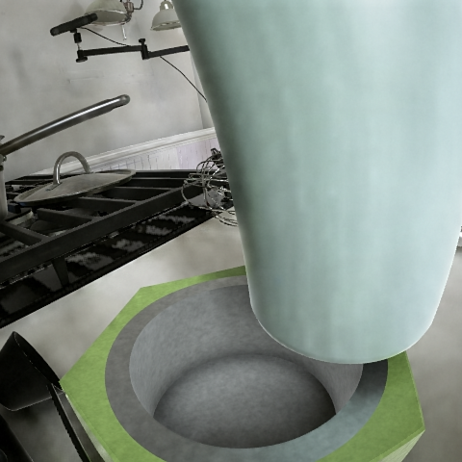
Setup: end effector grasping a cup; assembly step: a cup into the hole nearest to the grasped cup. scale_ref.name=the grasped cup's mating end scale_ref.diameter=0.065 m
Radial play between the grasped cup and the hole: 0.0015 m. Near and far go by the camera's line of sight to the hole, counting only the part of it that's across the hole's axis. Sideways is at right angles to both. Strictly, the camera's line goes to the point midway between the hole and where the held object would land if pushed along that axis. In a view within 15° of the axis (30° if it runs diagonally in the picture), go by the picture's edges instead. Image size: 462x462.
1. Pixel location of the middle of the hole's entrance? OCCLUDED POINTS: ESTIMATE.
(246, 344)
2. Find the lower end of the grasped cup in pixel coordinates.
(342, 304)
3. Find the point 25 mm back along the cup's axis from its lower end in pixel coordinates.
(348, 226)
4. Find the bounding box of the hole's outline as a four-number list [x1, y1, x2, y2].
[129, 284, 362, 448]
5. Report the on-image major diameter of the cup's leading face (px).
174
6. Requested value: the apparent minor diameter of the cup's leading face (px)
101
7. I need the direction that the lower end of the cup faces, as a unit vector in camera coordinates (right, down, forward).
[0.16, 0.95, 0.27]
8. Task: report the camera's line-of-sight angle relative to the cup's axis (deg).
59
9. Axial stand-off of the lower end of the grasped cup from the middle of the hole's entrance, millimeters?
5 mm
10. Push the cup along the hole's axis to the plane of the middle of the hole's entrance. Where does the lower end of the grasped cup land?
(340, 318)
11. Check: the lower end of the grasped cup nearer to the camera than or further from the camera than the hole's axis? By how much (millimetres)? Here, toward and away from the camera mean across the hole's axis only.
15 mm further
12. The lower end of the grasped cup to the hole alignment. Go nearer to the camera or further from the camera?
Nearer
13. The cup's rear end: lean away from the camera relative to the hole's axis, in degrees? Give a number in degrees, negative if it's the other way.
+3
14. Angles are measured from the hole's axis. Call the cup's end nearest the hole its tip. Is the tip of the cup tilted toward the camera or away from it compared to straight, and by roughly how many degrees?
Toward the camera, 3°
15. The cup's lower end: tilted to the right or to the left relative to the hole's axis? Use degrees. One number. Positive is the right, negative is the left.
+1
